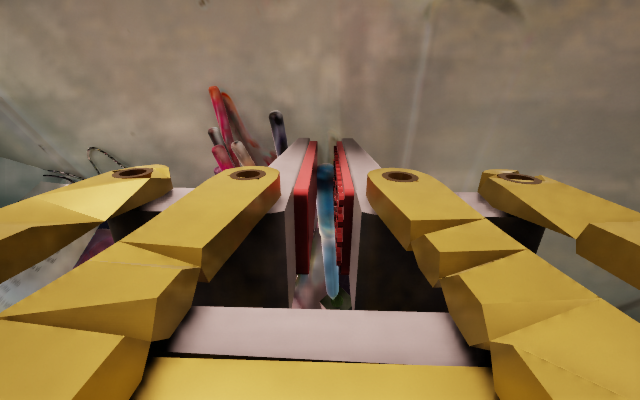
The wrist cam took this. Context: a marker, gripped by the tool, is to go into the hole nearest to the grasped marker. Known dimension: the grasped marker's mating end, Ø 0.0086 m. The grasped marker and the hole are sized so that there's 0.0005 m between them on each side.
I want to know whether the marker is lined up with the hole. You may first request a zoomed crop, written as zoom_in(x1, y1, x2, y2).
zoom_in(290, 240, 390, 340)
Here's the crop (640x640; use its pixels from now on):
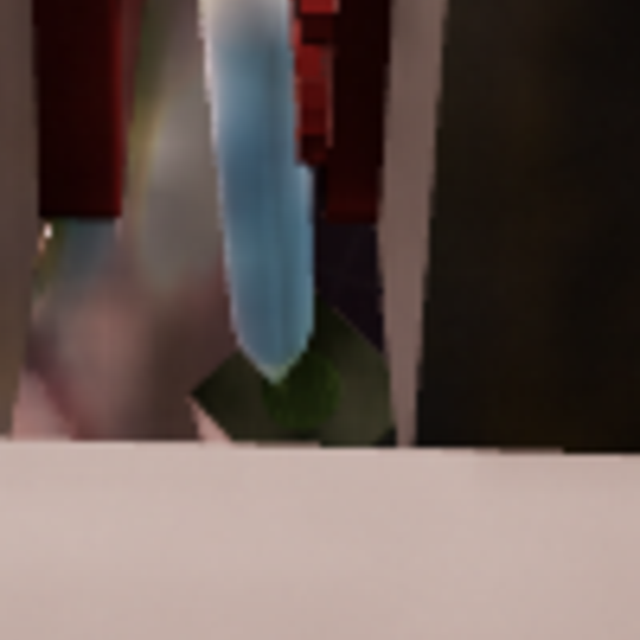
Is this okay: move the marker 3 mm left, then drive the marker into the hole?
No. That move goes the wrong way. Swing the marker's upper end 4 degrees left, pivoting on its bottom. Move the marker 3 mm right. Then slide it straight in.
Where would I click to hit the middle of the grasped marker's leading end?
(275,376)
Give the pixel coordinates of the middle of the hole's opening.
(300,388)
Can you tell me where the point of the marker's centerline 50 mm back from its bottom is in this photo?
(263,171)
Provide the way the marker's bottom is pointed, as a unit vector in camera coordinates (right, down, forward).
[0.06, 0.66, 0.75]
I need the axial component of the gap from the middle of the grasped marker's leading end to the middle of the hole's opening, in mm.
5 mm
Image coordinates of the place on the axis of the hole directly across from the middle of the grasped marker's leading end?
(297,371)
